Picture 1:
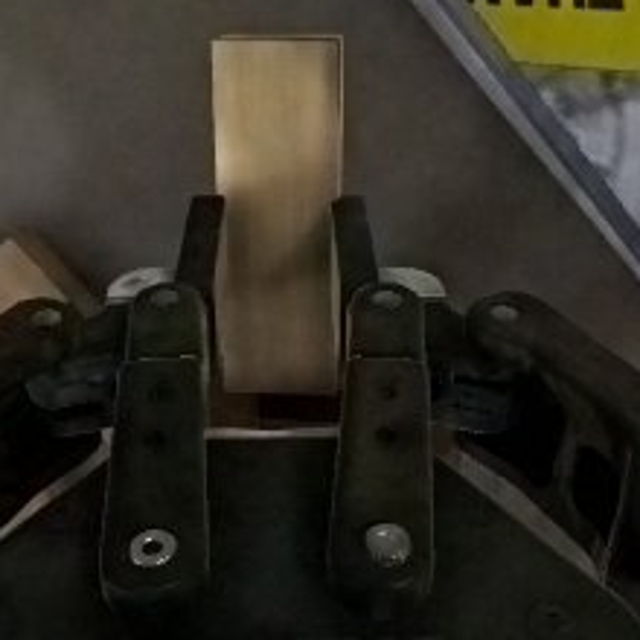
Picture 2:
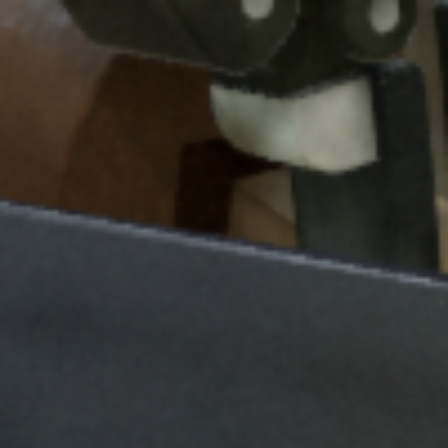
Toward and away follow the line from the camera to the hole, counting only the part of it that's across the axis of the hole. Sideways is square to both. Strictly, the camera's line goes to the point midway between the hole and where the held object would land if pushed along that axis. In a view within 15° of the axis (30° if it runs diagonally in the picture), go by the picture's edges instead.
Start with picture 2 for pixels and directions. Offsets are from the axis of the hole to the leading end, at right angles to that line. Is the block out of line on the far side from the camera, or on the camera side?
On the far side from the camera, 7.9 mm.
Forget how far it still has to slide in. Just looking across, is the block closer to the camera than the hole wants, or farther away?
farther away
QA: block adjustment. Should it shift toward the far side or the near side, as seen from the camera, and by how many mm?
Near side, 7.9 mm
